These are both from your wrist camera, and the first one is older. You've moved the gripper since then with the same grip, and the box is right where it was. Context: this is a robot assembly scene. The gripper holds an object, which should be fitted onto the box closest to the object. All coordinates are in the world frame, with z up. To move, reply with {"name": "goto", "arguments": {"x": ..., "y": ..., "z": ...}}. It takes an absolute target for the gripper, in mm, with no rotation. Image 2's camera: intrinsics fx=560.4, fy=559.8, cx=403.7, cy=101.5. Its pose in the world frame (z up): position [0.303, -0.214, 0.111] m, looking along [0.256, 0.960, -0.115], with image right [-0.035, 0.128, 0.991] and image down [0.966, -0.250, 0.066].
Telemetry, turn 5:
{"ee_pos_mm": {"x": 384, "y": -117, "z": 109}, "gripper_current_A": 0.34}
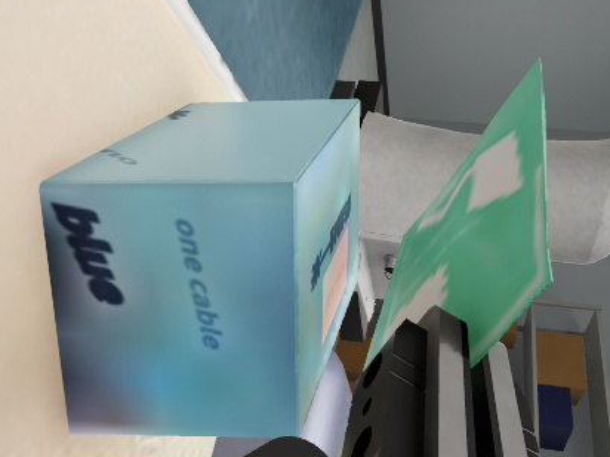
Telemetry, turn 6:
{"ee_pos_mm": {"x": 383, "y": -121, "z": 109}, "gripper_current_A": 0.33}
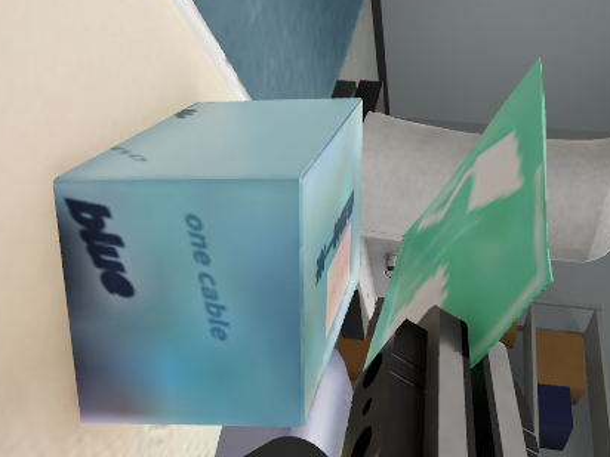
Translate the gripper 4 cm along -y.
{"name": "goto", "arguments": {"x": 383, "y": -161, "z": 109}}
